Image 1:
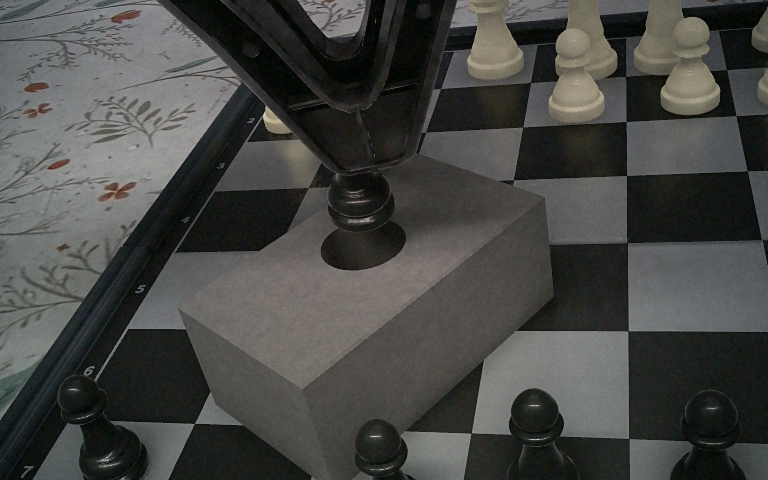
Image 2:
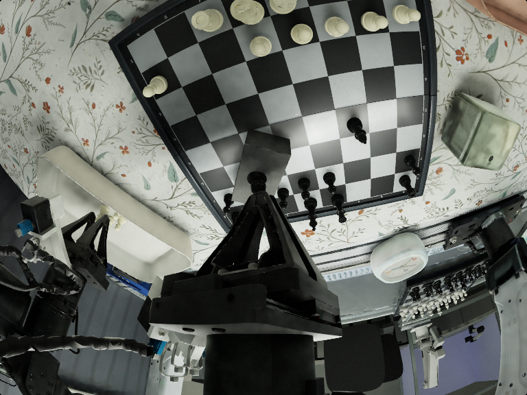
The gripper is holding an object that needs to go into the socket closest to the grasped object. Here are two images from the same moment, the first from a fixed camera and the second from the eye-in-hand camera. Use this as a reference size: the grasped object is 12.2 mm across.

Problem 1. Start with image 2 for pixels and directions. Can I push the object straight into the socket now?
Not yet. Tilt the object's rear end 5.3 deg left and 3.2 deg towards the camera, pivoting on its leading end. Move the object 2 mm left. Then slide it straight in.
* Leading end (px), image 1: [362, 211]
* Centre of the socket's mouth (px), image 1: [363, 243]
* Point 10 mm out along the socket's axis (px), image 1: [352, 199]
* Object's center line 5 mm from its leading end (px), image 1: [358, 190]
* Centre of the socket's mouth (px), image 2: [256, 179]
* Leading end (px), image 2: [258, 185]
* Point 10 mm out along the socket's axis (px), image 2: [255, 187]
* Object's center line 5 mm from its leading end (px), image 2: [258, 189]
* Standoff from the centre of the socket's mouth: 8 mm
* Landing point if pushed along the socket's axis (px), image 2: [258, 179]
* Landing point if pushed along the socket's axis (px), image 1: [370, 245]
